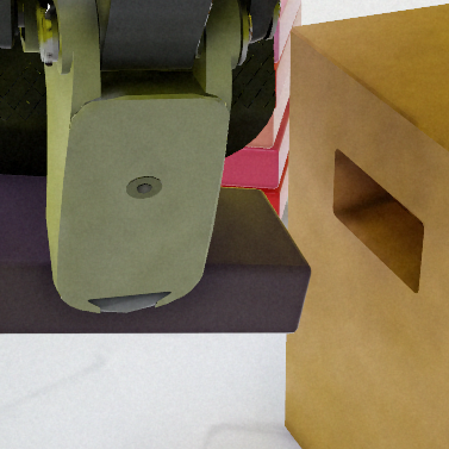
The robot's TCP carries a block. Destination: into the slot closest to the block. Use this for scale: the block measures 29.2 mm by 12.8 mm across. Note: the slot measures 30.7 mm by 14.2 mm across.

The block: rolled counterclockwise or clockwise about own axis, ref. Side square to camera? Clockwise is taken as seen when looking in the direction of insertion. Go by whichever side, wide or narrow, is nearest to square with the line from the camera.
Clockwise

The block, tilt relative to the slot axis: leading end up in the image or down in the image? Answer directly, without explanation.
Down

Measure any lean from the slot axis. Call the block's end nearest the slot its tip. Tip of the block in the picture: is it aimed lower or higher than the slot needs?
lower

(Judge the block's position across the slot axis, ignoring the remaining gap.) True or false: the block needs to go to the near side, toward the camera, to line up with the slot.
True

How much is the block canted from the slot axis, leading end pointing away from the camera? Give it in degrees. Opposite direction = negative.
-1

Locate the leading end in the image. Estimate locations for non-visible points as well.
[280, 258]

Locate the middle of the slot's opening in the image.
[375, 218]

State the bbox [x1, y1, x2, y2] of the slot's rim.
[332, 146, 424, 296]

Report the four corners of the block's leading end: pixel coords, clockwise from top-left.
[263, 186], [315, 269], [299, 336], [250, 249]

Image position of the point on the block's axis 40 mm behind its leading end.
[39, 251]

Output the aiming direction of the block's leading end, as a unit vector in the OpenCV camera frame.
[0.90, 0.02, 0.43]

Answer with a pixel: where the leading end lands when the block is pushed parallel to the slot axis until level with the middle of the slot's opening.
[371, 235]

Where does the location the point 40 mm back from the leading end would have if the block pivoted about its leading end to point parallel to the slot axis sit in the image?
[48, 316]
